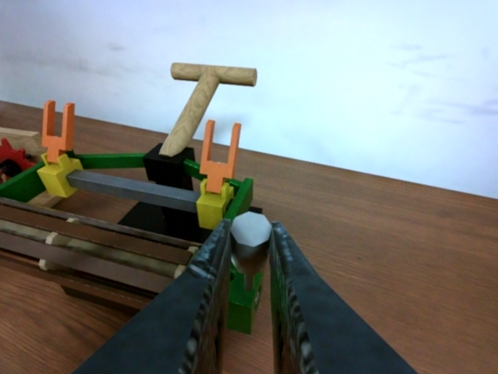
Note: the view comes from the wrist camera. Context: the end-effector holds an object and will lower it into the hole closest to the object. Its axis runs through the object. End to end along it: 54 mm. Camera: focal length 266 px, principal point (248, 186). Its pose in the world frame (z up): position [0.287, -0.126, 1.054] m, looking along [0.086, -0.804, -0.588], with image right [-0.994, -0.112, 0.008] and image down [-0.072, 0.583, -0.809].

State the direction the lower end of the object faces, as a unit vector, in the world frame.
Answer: [0.03, -0.18, -0.98]

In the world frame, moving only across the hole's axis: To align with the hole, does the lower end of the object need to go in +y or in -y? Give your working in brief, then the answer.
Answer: Move right ≈ -9.7 mm, along [-0.99, -0.16, 0.00]
Move away from the camera ≈ 10.6 mm, along [0.16, -0.99, 0.00]
y: -9.7 × -0.16 + 10.6 × -0.99 = -8.9 mm
So: -y

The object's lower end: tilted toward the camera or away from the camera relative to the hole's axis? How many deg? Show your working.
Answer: If it were straight, the object would be seen about 33° from end-on
It's seen about 22° from end-on
Its top leans 33 - 22 = 11° toward the camera, so its lower end points away from the camera
So: 11° away

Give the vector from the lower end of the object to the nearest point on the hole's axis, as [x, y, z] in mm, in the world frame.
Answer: [11.3, -8.9, 0.0]

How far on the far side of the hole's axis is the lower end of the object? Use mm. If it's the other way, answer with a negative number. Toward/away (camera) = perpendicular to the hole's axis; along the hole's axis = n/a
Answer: -10.6

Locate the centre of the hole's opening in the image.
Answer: (229, 275)

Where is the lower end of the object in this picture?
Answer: (248, 290)

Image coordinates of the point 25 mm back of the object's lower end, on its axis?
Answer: (249, 267)

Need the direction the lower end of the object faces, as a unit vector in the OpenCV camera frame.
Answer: [-0.02, 0.69, 0.72]

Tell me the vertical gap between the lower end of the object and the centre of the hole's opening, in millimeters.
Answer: 1.5

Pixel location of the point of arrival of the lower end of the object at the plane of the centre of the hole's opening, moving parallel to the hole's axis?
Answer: (248, 292)

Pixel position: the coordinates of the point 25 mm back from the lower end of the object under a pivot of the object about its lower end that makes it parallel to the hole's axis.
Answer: (249, 258)
